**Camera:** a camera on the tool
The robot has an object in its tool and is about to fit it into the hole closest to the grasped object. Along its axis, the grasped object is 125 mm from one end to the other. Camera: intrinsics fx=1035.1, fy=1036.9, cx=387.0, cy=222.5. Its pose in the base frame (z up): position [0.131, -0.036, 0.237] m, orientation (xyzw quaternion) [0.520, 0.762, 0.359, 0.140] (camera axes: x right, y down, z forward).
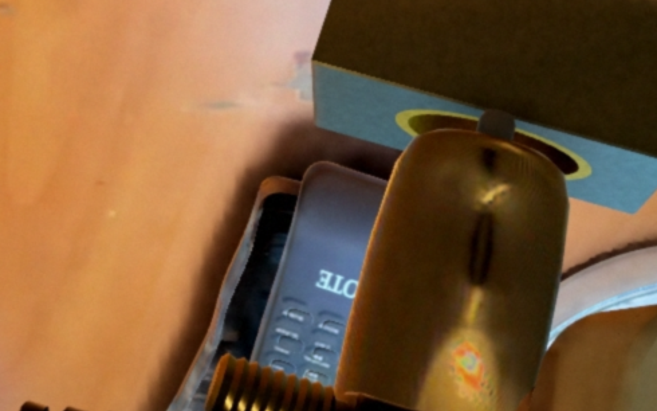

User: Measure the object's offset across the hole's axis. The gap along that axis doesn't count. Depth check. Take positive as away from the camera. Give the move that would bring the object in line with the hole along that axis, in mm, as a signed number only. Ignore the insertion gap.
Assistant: +18.9
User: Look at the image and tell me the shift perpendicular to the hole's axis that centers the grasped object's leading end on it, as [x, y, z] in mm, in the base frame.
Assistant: [14.6, 8.6, -8.4]
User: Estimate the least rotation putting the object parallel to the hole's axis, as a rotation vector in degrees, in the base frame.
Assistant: [1, 1, 0]
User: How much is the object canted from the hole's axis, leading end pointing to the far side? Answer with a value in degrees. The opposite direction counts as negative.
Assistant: 1
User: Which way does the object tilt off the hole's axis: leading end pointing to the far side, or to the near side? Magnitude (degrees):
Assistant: 1 deg to the far side
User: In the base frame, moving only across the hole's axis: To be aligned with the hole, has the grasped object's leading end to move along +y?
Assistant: yes
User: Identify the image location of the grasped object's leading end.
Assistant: (498, 116)
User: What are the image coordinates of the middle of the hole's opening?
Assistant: (492, 145)
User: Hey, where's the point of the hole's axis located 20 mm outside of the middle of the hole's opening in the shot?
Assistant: (470, 229)
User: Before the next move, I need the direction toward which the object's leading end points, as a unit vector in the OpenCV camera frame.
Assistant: [0.24, -0.92, 0.31]
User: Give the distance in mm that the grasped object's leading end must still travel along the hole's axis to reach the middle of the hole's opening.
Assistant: 1.8 mm
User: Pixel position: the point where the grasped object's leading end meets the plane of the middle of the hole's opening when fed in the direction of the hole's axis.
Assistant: (500, 109)
